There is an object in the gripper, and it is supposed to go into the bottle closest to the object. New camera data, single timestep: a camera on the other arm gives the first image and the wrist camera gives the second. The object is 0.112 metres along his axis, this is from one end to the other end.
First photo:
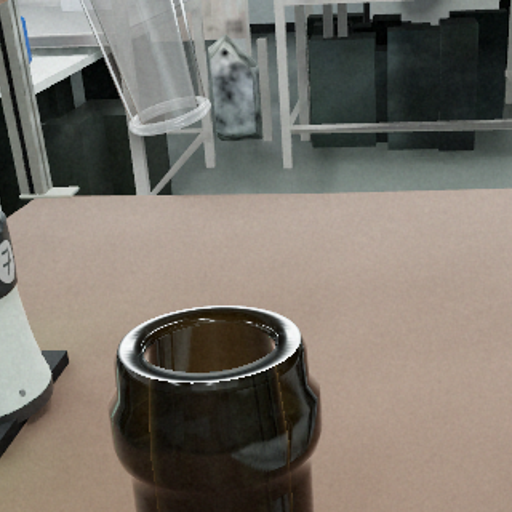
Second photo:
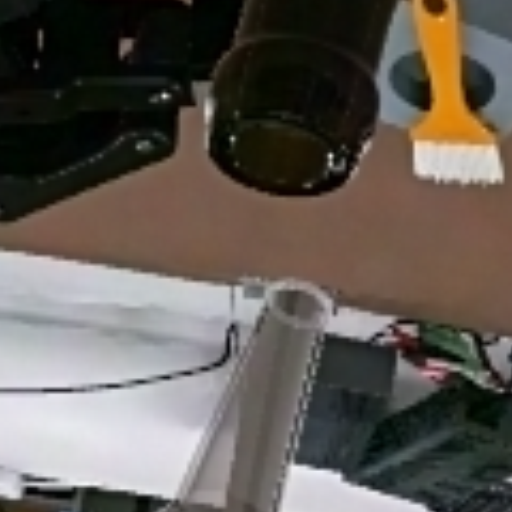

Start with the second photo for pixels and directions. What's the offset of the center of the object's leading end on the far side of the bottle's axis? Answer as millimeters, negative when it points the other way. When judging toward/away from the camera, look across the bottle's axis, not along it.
-5
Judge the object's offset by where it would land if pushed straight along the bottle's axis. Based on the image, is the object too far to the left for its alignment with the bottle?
No
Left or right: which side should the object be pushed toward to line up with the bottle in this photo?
left
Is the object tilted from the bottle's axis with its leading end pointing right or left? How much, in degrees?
7.3° right
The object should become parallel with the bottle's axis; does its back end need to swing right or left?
right
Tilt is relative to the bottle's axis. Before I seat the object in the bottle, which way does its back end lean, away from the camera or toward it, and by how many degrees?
Toward the camera, by 10.2 degrees.
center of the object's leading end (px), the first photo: (171, 121)
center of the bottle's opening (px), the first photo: (210, 341)
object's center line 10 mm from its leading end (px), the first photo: (149, 51)
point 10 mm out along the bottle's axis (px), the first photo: (203, 279)
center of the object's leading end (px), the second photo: (299, 300)
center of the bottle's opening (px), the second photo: (279, 158)
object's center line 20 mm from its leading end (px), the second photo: (265, 393)
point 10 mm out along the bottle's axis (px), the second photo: (268, 202)
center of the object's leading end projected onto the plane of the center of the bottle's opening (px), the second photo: (331, 154)
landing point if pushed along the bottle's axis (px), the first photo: (193, 316)
